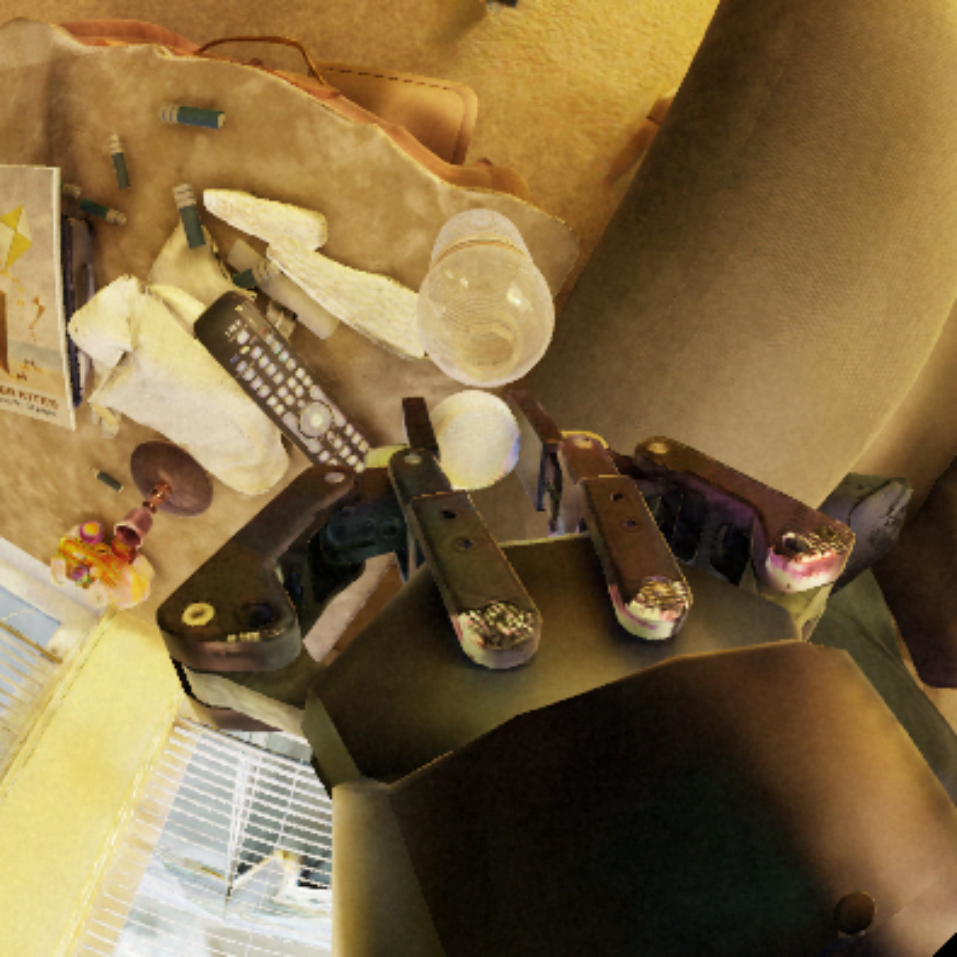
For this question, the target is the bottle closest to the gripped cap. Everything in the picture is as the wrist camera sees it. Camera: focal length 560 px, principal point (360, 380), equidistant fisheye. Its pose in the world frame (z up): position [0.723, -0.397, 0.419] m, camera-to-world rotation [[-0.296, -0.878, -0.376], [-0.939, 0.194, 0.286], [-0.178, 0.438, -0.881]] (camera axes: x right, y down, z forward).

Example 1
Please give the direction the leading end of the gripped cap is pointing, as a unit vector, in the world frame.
[-0.04, 0.21, -0.98]
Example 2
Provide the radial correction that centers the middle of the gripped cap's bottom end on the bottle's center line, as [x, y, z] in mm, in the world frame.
[1.1, -7.5, 0.0]
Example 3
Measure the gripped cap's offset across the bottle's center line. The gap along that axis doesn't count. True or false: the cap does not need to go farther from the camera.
True
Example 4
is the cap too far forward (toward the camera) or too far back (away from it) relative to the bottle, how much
too far back, 2.4 mm
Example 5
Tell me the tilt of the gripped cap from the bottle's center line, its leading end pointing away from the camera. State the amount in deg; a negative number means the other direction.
5
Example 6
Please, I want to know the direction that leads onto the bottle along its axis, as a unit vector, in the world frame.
[0.00, 0.00, -1.00]
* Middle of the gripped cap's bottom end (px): (469, 434)
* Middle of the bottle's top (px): (488, 356)
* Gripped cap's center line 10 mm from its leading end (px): (475, 449)
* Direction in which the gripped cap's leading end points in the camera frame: [-0.01, -0.35, 0.94]
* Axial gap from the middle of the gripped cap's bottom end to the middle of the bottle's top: 5.40 cm
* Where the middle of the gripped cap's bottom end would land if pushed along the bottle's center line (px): (470, 362)
